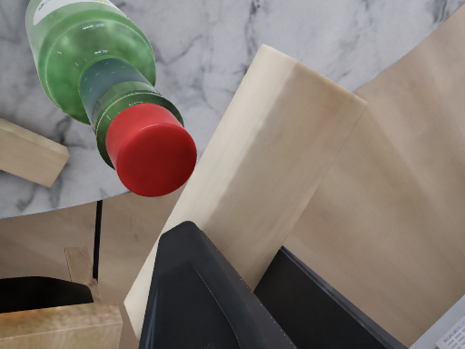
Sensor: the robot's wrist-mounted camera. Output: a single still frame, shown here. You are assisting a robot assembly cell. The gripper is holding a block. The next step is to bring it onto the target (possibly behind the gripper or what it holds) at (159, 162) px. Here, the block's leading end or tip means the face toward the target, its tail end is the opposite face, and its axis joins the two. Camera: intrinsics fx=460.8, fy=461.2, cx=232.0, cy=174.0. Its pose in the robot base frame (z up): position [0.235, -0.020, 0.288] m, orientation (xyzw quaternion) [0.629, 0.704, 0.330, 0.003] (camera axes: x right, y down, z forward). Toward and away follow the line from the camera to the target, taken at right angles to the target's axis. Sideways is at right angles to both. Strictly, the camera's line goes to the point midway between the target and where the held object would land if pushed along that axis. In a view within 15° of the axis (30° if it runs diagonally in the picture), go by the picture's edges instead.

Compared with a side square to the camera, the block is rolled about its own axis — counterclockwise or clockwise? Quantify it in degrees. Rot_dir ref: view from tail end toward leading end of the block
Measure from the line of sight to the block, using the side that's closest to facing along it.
Counterclockwise, 26°

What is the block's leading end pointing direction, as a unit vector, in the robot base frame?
[0.02, -0.01, -1.00]

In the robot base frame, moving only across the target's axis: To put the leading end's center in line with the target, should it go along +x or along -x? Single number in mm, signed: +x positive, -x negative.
-1.2

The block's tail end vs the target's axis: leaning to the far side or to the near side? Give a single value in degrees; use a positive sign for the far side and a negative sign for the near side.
0

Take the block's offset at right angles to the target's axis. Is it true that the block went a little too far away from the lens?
Yes

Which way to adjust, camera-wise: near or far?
Near.

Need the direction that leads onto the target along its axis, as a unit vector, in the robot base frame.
[0.00, 0.00, -1.00]

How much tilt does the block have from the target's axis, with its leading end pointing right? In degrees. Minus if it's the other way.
-1

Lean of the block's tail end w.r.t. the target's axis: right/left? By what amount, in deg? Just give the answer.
Right, 1°

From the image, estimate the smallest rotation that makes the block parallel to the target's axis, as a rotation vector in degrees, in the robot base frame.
[1, 1, 0]

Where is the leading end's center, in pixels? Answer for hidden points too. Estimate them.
(226, 194)

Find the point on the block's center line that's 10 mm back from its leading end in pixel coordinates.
(243, 215)

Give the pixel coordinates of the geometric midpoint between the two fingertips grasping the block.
(219, 237)

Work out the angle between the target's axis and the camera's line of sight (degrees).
32°

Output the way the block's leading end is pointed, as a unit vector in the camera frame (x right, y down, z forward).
[-0.43, -0.46, 0.78]

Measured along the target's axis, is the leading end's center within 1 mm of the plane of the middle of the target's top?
No

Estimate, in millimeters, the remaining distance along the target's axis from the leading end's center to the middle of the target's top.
16.2 mm

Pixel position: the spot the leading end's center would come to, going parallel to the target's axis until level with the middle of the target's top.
(203, 166)

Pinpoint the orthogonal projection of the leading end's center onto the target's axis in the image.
(178, 192)
